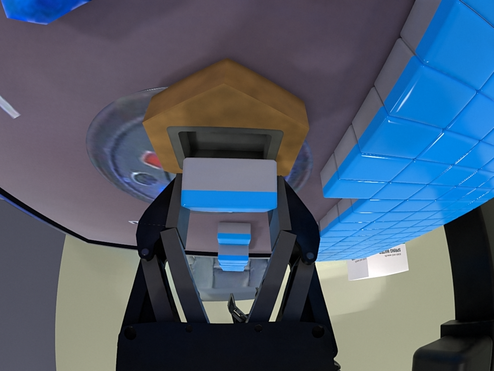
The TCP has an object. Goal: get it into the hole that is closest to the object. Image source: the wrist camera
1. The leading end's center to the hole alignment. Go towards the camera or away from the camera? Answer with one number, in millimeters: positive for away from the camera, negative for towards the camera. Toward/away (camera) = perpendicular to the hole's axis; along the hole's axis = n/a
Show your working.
Leading end at (230, 166), hole at (224, 152)
Gap along the axis ≈ 11.8 mm
Pushed straight in, it lands at (230, 150)
Its miss has a component of 2.2 px towards the camera
Scale that way ≈ 0.89 px/mm
Offset = 2.2 / 0.89 = 2.5 mm
Final answer: 2.5
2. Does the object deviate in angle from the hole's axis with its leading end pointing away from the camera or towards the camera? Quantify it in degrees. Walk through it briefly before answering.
If it were straight, the object would be seen about 59° from end-on
It's seen about 76° from end-on
Its back end leans 76 - 59 = 17° away from the camera, so its leading end points towards the camera
Final answer: towards, 17°
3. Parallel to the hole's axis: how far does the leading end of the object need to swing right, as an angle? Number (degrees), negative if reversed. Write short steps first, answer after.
Leading end at (230, 166)
20 mm back along its center line: (229, 198)
If it were straight, that would be at (228, 196)
The difference has a component of 1.0 px right
At about 1.71 px/mm, that's 1.0 / 1.71 = 0.6 mm
Its back end leans asin(0.6 / 20) = 2° that way, so its leading end points left
Final answer: 2
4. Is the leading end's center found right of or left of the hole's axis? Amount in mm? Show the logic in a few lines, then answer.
Leading end at (230, 166), hole at (224, 152)
Gap along the axis ≈ 11.8 mm
Pushed straight in, it lands at (230, 150)
Its miss has a component of 5.8 px right
Scale that way ≈ 1.56 px/mm
Offset = 5.8 / 1.56 = 3.7 mm
Final answer: right, 3.7 mm
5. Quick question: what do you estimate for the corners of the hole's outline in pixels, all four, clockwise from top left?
(177, 131), (272, 134), (263, 169), (187, 167)
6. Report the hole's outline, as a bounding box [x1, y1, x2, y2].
[177, 131, 272, 169]
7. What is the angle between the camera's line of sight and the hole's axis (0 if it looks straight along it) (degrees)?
56°
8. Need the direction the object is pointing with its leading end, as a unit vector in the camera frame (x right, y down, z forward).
[0.01, -0.99, 0.17]
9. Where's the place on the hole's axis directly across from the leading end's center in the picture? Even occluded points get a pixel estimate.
(223, 167)
